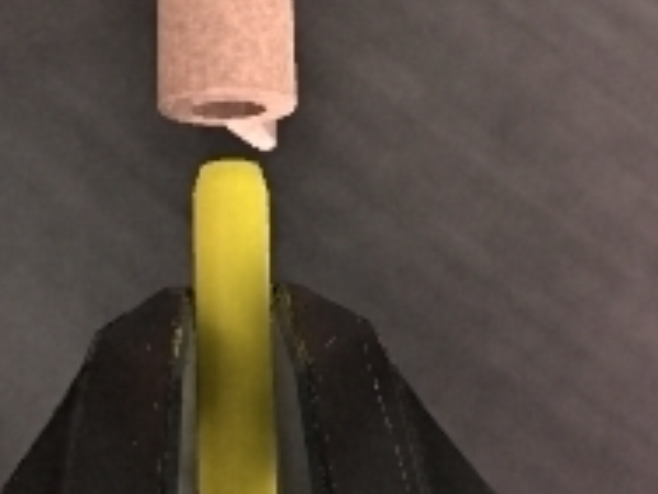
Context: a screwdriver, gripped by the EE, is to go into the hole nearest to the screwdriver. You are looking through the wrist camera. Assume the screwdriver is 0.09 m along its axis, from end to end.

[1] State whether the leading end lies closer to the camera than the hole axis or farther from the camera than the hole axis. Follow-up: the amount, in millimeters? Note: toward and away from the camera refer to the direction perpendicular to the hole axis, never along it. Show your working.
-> Leading end at (230, 167), hole at (227, 110)
Gap along the axis ≈ 7.4 mm
Pushed straight in, it lands at (228, 104)
Its miss has a component of 5.3 px closer to the camera
Scale that way ≈ 1.93 px/mm
Offset = 5.3 / 1.93 = 2.7 mm
Final answer: Closer, 2.7 mm
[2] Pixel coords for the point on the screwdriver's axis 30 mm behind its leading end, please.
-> (236, 429)
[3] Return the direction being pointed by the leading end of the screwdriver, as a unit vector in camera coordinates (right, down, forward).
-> [-0.03, -0.91, 0.41]
